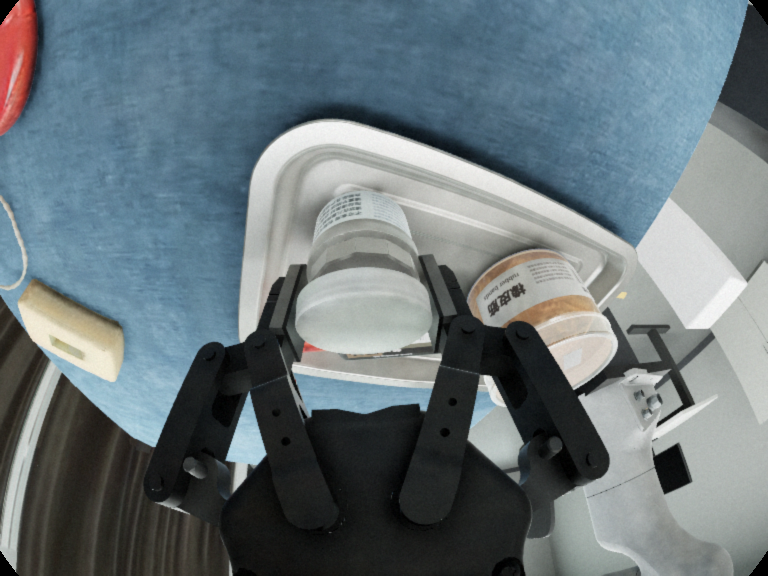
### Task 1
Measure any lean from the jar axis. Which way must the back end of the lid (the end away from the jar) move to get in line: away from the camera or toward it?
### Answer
Toward it
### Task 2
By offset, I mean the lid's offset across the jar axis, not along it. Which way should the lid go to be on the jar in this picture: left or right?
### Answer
right
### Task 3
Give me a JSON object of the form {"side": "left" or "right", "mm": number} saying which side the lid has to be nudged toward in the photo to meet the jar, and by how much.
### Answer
{"side": "right", "mm": 1}
